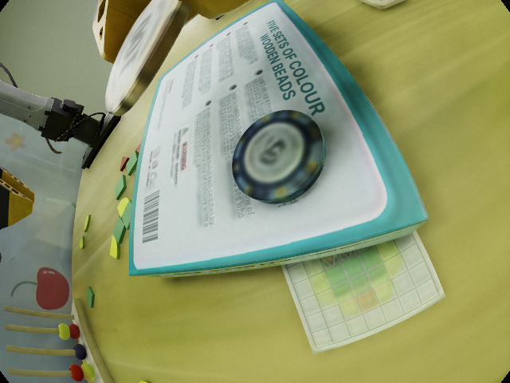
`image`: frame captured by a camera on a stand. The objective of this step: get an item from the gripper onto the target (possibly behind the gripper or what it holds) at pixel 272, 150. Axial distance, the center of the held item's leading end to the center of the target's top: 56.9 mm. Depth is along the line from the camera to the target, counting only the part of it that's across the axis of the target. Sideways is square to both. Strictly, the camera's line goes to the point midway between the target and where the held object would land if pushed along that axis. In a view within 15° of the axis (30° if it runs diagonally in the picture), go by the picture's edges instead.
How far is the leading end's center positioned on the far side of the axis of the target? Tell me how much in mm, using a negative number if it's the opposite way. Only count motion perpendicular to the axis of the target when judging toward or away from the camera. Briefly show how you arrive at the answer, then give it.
Leading end at [145, 46], target at [272, 150]
Gap along the axis ≈ 56.9 mm
Pushed straight on, it lands at [257, 140]
Its miss has a component of 17.7 px away from the camera
Scale that way ≈ 1.84 px/mm
Offset = 17.7 / 1.84 = 9.6 mm
Answer: 9.6
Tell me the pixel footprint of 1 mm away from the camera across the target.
2.0
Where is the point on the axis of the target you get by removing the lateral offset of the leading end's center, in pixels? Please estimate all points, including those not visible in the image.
[152, 45]
